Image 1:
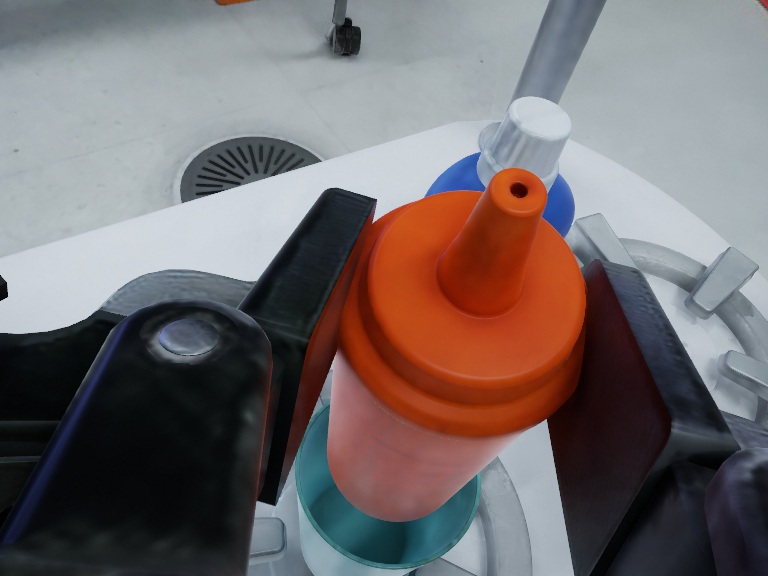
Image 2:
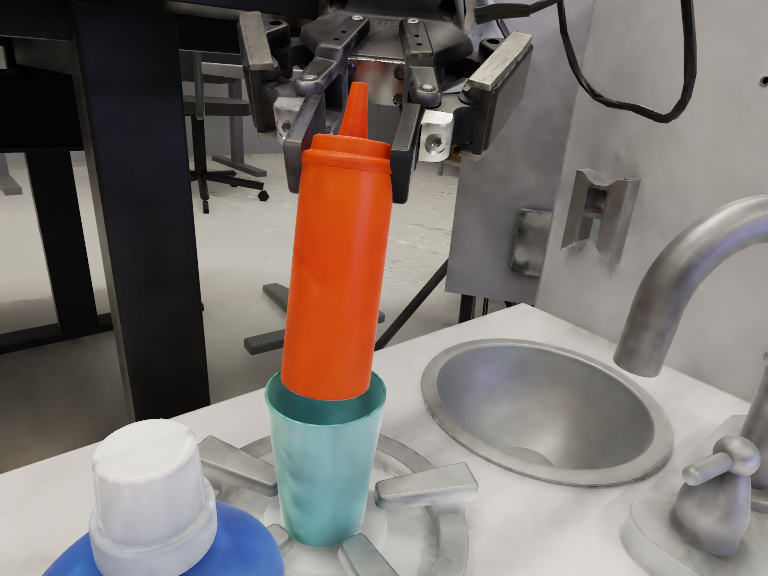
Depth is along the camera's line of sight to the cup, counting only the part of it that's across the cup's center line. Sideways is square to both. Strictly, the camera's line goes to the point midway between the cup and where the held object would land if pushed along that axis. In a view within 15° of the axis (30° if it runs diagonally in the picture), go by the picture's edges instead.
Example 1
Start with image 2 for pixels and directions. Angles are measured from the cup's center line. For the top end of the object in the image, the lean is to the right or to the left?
right

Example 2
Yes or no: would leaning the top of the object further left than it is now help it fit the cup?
yes

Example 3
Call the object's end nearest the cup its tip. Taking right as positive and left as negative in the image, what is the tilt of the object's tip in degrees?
-4°

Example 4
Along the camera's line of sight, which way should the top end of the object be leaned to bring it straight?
Toward the camera

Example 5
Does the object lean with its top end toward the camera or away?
away

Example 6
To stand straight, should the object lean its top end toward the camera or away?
toward

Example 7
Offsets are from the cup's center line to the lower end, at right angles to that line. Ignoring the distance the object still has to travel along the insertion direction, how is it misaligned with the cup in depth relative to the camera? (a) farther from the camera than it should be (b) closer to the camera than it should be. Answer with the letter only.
b

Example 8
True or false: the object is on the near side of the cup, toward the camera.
True

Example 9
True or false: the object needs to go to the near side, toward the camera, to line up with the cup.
False
